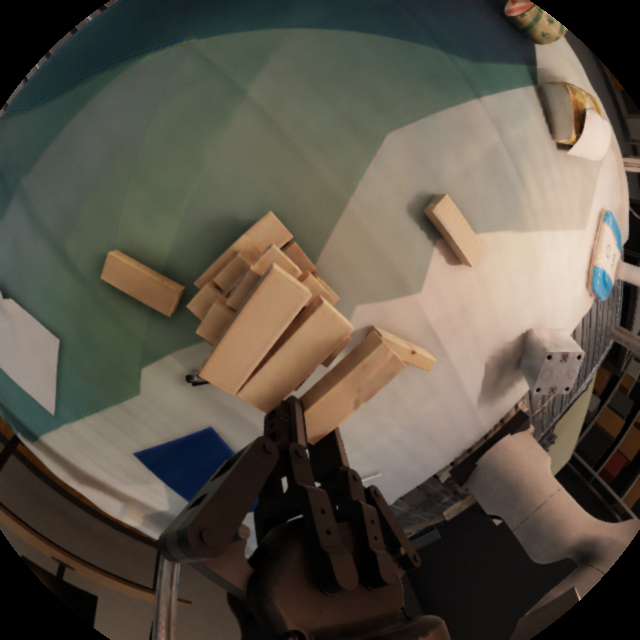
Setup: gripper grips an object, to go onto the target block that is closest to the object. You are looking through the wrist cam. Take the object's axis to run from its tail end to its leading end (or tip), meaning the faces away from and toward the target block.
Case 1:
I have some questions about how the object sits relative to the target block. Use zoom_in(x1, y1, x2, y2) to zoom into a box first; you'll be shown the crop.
zoom_in(180, 270, 460, 550)
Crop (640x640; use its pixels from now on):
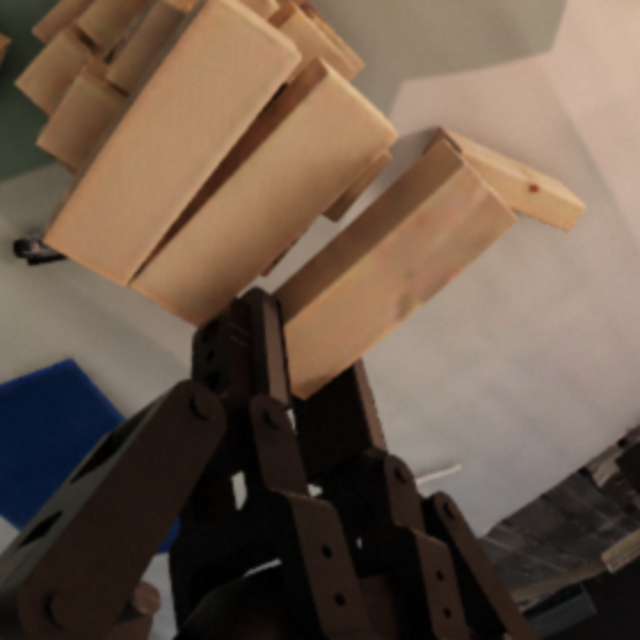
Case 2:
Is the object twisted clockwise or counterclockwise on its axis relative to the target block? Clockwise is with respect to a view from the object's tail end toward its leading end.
clockwise
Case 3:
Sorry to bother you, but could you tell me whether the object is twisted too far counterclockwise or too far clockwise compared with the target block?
Clockwise
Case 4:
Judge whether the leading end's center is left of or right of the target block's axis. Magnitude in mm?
right, 21.5 mm
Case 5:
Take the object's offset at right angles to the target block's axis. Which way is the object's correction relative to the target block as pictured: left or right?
Left
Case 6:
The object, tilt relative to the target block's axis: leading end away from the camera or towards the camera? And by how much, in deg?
towards, 0.4°
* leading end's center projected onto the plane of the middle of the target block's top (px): (362, 260)
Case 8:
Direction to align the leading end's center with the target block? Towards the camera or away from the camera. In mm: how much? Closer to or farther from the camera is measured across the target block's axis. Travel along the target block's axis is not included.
towards, 23.0 mm
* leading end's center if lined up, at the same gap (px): (258, 218)
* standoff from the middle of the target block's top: 1.0 mm
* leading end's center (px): (363, 263)
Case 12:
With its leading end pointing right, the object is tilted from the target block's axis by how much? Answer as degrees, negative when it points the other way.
0.3
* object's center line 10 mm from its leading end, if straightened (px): (373, 285)
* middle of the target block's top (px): (257, 216)
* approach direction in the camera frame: [-0.19, -0.37, 0.91]
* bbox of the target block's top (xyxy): [124, 69, 403, 333]
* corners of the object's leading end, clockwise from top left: (231, 326), (441, 135), (495, 192), (296, 365)
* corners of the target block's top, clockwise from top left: (329, 69), (403, 136), (201, 333), (124, 286)
